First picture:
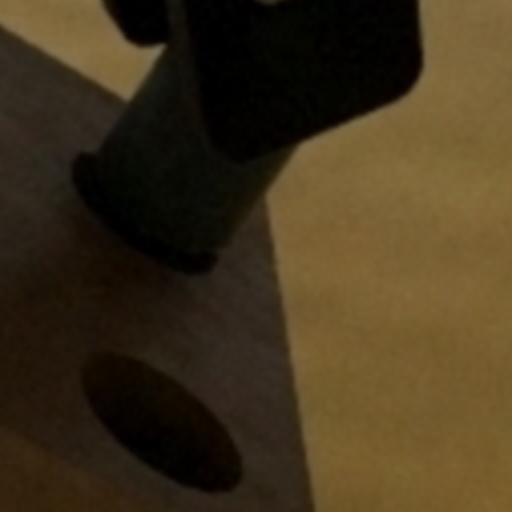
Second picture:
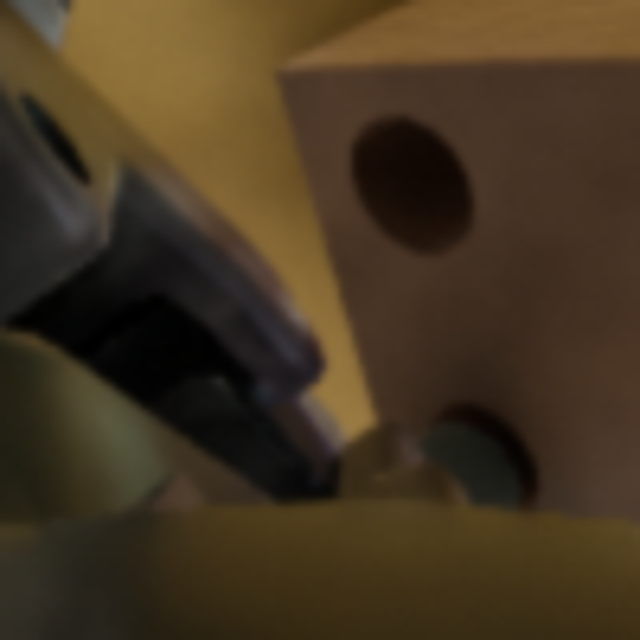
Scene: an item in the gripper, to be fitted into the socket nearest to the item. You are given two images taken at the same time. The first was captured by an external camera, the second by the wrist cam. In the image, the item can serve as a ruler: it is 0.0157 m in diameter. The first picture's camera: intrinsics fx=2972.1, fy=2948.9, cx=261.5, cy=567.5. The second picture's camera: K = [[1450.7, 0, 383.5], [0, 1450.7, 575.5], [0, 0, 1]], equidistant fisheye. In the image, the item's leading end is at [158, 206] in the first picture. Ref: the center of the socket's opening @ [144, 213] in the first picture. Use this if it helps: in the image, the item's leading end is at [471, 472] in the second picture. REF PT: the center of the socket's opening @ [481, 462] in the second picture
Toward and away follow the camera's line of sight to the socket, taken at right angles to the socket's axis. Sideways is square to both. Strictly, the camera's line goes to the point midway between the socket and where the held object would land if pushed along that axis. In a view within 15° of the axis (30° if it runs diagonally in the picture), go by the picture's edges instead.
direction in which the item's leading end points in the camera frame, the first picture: [-0.52, 0.69, 0.51]
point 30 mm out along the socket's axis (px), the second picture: [328, 599]
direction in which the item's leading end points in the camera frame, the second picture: [0.56, -0.54, 0.63]
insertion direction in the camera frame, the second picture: [0.62, -0.56, 0.56]
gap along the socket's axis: 0.9 mm
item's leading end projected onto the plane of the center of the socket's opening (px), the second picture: [476, 468]
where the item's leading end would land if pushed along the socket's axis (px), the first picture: [153, 213]
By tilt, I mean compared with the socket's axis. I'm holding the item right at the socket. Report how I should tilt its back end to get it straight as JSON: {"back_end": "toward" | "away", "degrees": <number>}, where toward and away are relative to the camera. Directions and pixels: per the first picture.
{"back_end": "away", "degrees": 3.6}
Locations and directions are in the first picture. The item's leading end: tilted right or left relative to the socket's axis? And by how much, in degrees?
3.7 deg right
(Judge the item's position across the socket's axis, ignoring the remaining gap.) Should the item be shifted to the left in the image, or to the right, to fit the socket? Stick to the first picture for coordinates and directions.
It should be shifted to the left.
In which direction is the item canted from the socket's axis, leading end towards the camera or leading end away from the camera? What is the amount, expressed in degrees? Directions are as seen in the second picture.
5.0 deg away
